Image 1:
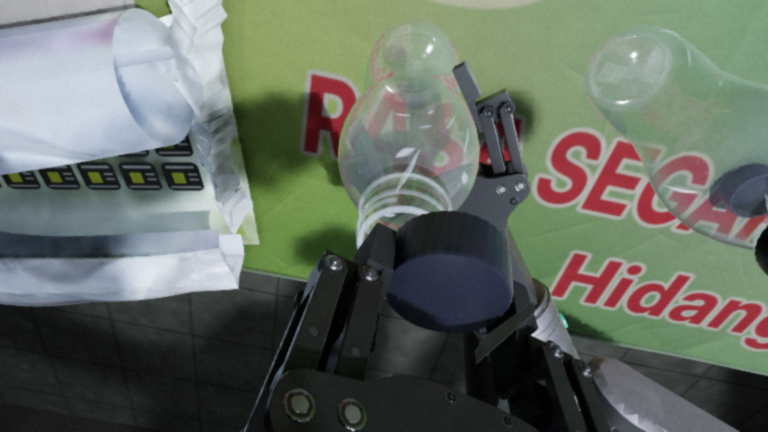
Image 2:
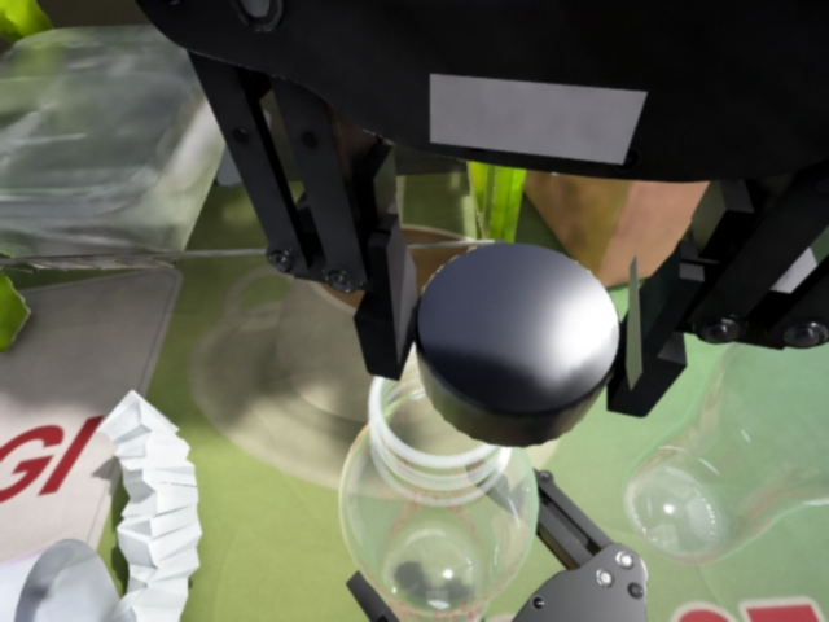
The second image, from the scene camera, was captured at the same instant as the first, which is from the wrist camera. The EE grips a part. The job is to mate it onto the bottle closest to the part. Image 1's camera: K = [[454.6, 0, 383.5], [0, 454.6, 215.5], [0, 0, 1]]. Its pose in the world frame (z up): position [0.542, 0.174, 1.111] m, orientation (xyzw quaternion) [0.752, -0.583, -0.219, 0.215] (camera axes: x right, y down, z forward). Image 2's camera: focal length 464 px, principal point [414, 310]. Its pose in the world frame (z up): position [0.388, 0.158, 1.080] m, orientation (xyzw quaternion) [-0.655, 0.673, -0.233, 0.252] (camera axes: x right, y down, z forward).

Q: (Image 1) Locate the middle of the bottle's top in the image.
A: [402, 247]

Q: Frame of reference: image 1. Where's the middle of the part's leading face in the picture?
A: [448, 255]

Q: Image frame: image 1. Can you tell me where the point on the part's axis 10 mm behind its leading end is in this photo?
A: [447, 277]

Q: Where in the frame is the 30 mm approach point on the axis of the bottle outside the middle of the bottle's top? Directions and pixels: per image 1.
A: [397, 310]

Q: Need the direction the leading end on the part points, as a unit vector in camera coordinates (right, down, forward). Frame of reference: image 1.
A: [0.15, -0.66, 0.74]

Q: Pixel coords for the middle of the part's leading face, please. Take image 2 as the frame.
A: [507, 359]

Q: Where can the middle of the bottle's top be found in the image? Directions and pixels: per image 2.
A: [441, 393]

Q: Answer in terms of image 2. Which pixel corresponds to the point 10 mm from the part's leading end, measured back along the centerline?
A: [511, 337]

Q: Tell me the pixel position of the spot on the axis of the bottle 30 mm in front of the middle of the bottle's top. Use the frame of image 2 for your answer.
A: [443, 308]

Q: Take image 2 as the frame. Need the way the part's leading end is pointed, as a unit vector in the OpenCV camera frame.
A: [0.07, 0.54, 0.84]

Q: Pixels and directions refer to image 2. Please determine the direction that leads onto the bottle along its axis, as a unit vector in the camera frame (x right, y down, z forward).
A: [0.03, 0.64, 0.76]

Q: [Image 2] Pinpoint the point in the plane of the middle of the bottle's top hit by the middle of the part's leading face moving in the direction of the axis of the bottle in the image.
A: [504, 372]

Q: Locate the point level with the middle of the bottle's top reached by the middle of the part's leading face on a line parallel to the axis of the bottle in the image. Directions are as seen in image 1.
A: [448, 245]

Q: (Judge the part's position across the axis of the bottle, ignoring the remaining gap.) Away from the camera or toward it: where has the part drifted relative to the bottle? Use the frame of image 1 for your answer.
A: Toward it

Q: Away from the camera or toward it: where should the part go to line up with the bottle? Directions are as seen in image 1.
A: Away from it

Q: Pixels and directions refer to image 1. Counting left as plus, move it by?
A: 15.9 mm

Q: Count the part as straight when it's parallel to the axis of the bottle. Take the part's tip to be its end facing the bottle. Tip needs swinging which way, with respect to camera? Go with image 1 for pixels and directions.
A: Away from the camera.

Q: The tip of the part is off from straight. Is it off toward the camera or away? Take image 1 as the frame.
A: toward

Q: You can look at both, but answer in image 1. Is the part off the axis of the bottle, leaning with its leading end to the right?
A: Yes

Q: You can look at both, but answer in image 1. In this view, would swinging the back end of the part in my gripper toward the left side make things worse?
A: Yes
